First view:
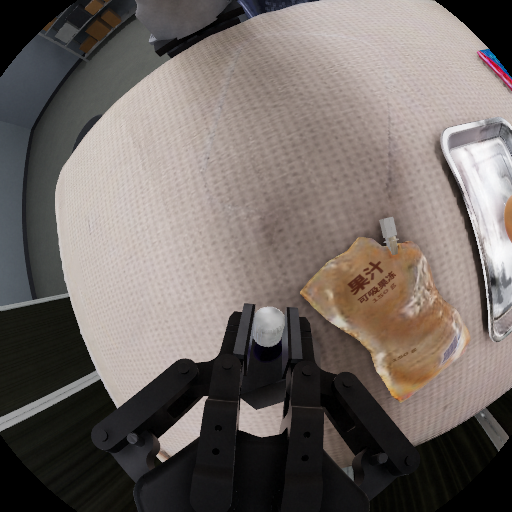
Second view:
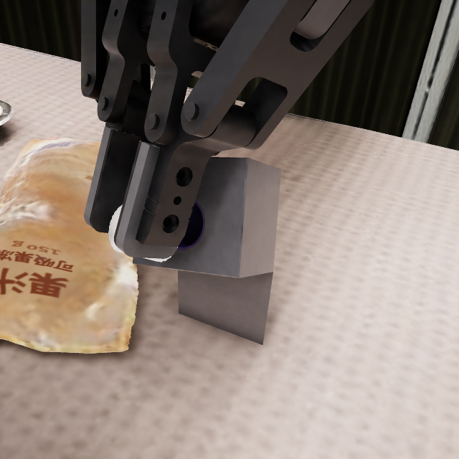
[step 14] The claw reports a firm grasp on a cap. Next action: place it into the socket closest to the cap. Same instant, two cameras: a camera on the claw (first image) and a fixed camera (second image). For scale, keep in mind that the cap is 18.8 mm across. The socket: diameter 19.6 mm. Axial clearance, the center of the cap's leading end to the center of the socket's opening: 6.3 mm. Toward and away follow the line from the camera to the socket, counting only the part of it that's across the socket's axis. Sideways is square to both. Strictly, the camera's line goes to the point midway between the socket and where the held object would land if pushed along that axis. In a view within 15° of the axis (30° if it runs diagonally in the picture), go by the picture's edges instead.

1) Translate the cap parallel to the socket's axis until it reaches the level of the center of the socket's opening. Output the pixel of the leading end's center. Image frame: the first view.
(269, 339)
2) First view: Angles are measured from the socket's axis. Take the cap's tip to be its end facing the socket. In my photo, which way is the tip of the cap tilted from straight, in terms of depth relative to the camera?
Away from the camera
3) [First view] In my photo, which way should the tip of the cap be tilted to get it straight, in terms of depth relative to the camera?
Toward the camera
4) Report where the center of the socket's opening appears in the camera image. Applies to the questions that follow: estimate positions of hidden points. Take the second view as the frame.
(181, 222)
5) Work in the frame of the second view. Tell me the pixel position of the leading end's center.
(165, 238)
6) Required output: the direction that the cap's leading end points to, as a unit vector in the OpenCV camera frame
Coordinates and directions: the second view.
[0.67, 0.24, 0.70]
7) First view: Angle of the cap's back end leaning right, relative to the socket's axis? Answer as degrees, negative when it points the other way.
16.1
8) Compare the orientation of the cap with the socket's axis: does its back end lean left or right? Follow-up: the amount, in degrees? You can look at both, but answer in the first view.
right, 16.1°
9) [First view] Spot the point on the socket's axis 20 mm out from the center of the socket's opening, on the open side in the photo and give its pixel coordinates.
(258, 331)
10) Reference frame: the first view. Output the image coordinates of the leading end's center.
(267, 334)
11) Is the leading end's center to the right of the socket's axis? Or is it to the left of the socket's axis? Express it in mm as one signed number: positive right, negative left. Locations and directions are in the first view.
3.7
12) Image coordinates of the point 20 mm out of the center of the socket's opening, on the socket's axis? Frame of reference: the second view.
(151, 221)
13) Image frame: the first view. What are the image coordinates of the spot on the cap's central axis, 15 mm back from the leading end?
(268, 322)
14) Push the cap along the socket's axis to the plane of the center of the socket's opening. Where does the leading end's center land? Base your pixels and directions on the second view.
(174, 238)
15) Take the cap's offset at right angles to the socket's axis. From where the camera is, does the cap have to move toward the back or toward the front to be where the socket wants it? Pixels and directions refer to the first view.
front
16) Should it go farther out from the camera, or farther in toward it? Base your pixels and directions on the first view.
Farther in toward the camera, 5.7 mm.
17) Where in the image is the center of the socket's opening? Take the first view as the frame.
(268, 348)
